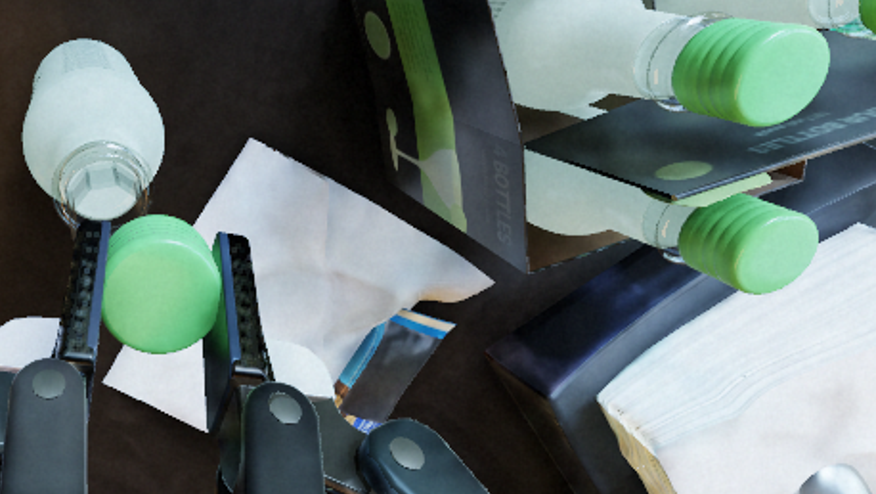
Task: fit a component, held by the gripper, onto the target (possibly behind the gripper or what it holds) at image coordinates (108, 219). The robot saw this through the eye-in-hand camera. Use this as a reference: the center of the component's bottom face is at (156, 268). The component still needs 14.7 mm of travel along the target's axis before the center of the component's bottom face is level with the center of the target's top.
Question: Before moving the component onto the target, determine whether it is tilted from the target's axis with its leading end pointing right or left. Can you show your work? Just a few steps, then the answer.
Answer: Leading end at (156, 268)
10 mm back along its center line: (158, 284)
If it were straight, that would be at (162, 290)
The difference has a component of 3.0 px left
At about 4.77 px/mm, that's 3.0 / 4.77 = 0.6 mm
Its tail end leans asin(0.6 / 10) = 3° that way, so its leading end points right
So: Right
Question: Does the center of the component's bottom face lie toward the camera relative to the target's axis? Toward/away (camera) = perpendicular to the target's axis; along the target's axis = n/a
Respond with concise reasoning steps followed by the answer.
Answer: Leading end at (156, 268), target at (108, 219)
Gap along the axis ≈ 14.7 mm
Pushed straight on, it lands at (147, 240)
Its miss has a component of 29.7 px away from the camera
Scale that way ≈ 3.72 px/mm
Offset = 29.7 / 3.72 = 8.0 mm
So: No
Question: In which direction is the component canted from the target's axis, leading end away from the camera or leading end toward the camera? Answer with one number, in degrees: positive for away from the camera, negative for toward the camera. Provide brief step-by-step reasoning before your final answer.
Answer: If it were straight, the component would be seen about 29° from end-on
It's seen about 20° from end-on
Its tail end leans 29 - 20 = 9° toward the camera, so its leading end points away from the camera
So: +9
